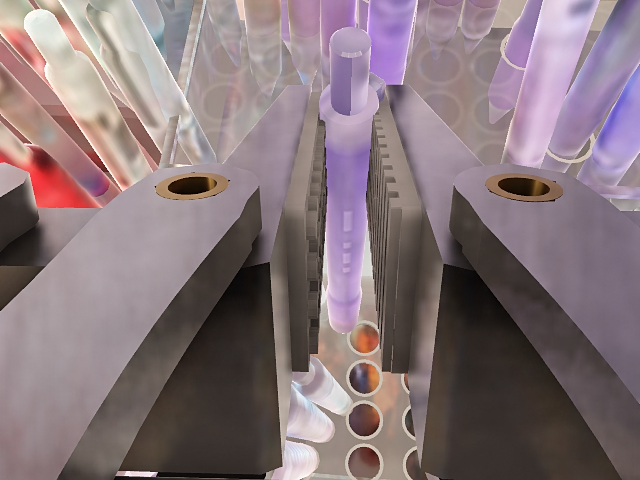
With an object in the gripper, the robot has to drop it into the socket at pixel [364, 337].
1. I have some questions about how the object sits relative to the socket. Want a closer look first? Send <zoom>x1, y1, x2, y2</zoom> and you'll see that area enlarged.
<zoom>260, 280, 400, 420</zoom>
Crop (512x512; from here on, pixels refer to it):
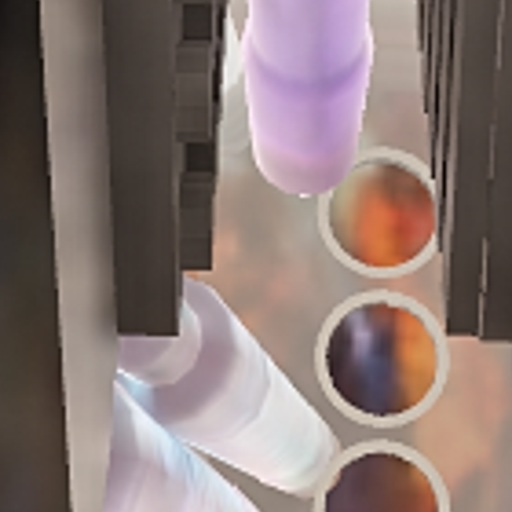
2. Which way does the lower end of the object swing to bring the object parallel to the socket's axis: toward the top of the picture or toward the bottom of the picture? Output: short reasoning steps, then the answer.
Lower end at (303, 190)
30 mm back along its center line: (306, 98)
If it were straight, that would be at (302, 133)
The difference has a component of 35.4 px toward the top of the picture
At about 10.76 px/mm, that's 35.4 / 10.76 = 3.3 mm
Its rear end leans asin(3.3 / 30) = 6° that way, so its lower end points toward the bottom of the picture
Answer: up
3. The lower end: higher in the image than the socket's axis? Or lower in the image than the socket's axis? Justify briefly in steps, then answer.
Lower end at (303, 190), socket at (382, 211)
Gap along the axis ≈ 0.9 mm
Pushed straight in, it lands at (303, 192)
Its miss has a component of 20.4 px toward the top of the picture
Scale that way ≈ 9.45 px/mm
Offset = 20.4 / 9.45 = 2.2 mm
Answer: higher
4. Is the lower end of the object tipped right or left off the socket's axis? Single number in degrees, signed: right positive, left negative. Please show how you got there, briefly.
Lower end at (303, 190)
30 mm back along its center line: (306, 98)
If it were straight, that would be at (302, 133)
The difference has a component of 4.1 px right
At about 10.91 px/mm, that's 4.1 / 10.91 = 0.4 mm
Its rear end leans asin(0.4 / 30) = 1° that way, so its lower end points left
Answer: -1
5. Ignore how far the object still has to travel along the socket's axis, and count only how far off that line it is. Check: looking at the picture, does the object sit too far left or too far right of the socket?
Too far left
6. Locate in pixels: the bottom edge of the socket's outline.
(383, 267)
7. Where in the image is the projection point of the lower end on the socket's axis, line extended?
(382, 210)
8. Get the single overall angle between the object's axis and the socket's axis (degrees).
6°
